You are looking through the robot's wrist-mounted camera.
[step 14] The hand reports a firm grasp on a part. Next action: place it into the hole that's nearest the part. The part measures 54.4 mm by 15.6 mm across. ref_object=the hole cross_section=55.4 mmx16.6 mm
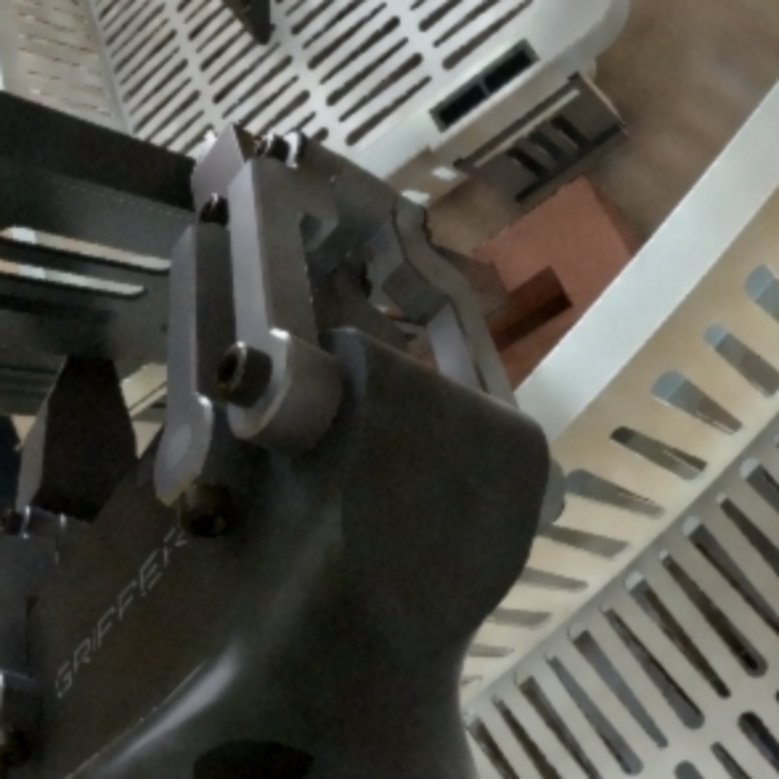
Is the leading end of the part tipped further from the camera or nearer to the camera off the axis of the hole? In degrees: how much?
2° further
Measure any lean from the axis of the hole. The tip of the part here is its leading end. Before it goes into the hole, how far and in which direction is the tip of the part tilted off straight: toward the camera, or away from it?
2° away from the camera
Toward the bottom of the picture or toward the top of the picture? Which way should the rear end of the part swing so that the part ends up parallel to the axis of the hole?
up
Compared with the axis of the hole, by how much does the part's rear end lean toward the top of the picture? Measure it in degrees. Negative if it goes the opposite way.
-2
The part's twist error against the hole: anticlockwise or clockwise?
The twist error is clockwise.
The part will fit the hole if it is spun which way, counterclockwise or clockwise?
counterclockwise
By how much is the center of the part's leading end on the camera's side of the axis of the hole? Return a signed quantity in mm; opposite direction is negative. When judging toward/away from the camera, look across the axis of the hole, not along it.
-12
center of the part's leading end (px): [459, 328]
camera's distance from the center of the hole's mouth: 29.9 cm
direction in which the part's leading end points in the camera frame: [0.56, 0.18, 0.81]
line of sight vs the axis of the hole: 26°
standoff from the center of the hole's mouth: 4 mm
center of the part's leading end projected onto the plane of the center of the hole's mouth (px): [464, 329]
